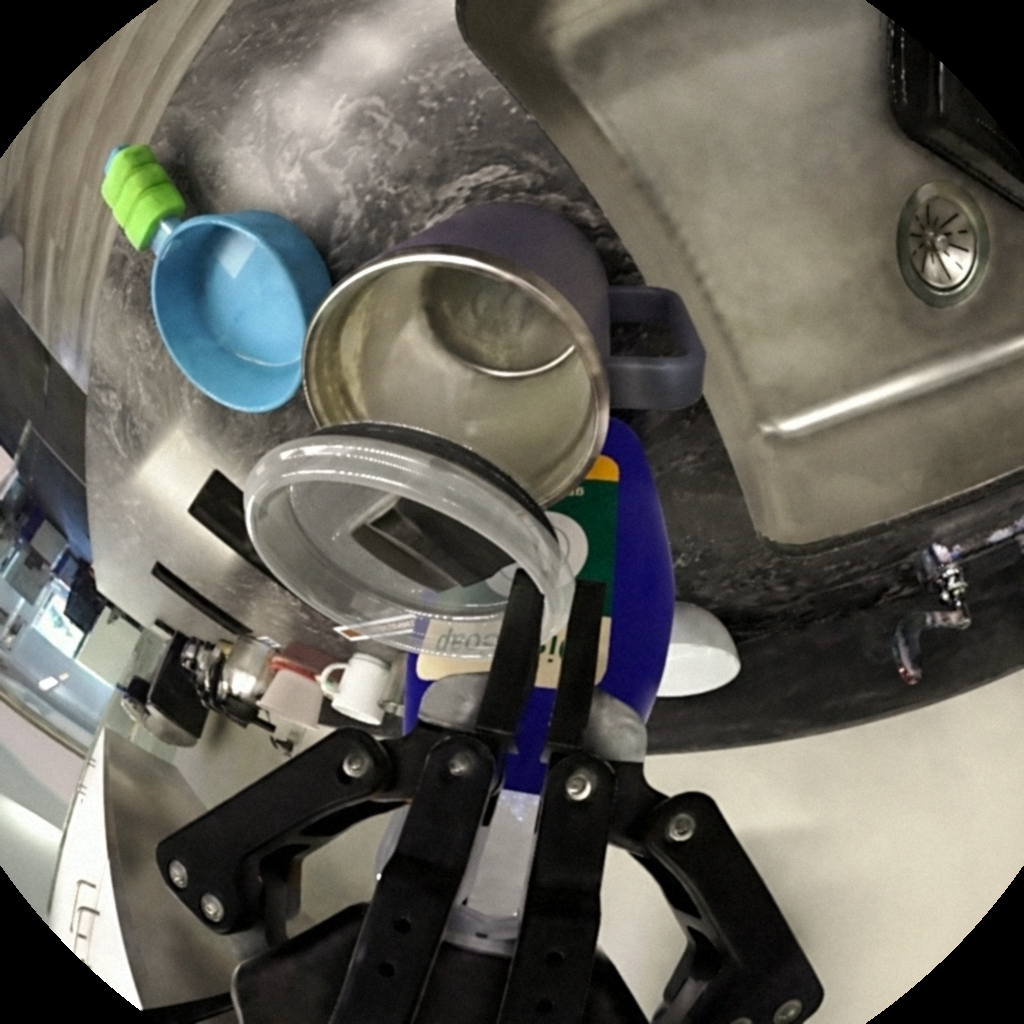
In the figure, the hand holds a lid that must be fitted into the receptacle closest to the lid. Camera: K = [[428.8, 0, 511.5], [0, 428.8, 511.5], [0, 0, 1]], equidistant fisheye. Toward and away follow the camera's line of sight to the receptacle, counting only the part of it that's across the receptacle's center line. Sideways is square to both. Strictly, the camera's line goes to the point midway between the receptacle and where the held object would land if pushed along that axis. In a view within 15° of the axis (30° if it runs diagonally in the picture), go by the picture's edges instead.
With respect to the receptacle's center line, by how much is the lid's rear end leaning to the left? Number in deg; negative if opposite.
-1

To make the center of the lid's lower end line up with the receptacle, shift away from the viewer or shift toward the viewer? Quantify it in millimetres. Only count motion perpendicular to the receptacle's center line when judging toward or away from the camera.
20.4 mm toward

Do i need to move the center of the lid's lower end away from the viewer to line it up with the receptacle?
no

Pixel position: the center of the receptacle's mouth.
[440, 414]

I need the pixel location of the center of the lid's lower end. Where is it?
[415, 532]

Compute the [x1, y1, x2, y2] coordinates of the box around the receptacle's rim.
[309, 267, 595, 516]

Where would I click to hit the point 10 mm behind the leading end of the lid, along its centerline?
[403, 562]

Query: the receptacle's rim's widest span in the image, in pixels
297

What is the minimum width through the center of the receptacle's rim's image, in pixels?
236

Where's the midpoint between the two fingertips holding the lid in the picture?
[558, 598]

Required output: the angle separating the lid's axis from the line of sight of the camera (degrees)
57

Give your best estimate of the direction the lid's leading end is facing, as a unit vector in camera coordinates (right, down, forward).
[0.18, -0.75, 0.64]

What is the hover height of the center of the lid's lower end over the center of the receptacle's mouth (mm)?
24.6

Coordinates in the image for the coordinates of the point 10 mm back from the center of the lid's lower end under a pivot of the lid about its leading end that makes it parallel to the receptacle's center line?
[402, 561]

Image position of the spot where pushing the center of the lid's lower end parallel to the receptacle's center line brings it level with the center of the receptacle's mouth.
[441, 471]
